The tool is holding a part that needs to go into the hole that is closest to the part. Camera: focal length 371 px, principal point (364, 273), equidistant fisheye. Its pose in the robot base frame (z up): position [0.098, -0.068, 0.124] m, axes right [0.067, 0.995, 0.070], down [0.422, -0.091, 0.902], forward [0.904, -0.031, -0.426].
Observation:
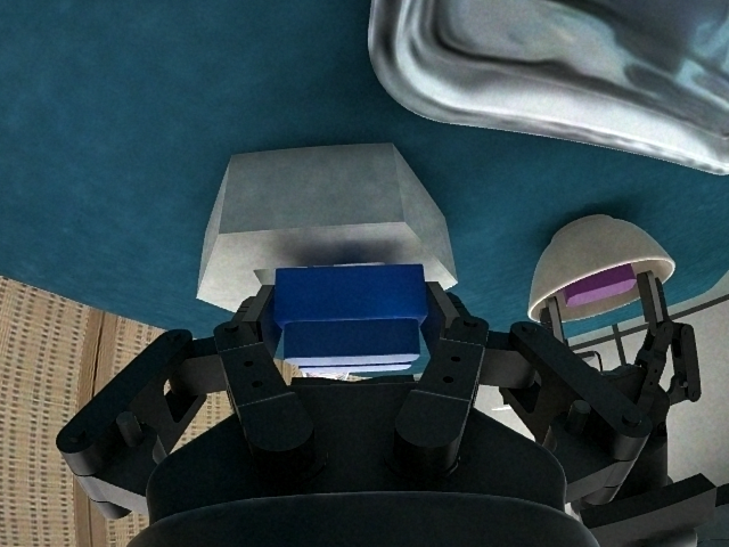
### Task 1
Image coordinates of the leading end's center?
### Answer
(350, 289)
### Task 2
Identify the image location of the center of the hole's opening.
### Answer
(323, 292)
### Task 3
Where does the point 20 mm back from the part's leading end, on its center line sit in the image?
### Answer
(351, 330)
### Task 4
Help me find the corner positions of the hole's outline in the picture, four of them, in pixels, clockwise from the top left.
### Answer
(252, 269), (384, 261), (378, 308), (279, 314)
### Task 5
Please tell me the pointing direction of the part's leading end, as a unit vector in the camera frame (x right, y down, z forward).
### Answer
[-0.04, -0.93, 0.36]
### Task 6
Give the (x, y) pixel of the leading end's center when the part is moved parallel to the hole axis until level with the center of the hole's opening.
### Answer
(349, 271)
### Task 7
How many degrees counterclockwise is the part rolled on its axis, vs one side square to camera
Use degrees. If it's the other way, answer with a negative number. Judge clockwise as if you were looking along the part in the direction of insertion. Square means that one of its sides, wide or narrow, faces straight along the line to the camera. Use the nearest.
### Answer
0.8
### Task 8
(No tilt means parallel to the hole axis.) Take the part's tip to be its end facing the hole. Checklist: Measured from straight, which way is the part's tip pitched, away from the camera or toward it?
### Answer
The tip is pitched 4.2° toward the camera.
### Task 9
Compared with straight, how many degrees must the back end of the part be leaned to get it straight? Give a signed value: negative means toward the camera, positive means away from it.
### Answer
-4.2°
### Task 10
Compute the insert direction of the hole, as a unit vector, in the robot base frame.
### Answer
[0.00, 0.00, -1.00]
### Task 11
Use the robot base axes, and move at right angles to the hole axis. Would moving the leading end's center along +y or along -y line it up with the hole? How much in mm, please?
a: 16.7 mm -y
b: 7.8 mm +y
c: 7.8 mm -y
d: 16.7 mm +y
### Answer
a
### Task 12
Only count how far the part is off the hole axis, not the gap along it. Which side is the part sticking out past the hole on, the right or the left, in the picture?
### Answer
right
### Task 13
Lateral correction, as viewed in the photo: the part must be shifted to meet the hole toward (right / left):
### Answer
Left
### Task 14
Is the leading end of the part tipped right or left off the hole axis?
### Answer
right
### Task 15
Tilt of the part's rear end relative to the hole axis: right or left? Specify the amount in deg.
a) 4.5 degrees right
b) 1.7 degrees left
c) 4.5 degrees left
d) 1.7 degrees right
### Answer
b
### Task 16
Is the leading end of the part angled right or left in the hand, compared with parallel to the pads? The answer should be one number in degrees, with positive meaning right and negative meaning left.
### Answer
-0.2
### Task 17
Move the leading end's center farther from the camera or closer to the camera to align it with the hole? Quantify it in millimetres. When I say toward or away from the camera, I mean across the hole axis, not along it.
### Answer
24.8 mm farther
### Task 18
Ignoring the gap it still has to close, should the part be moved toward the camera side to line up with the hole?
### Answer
No
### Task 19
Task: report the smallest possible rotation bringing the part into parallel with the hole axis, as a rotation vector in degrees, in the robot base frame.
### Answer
[-2, -4, 0]
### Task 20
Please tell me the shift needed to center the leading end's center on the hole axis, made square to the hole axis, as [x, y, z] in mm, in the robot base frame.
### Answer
[23.0, -16.7, 0.0]
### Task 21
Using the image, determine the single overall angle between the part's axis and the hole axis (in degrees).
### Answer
4.5
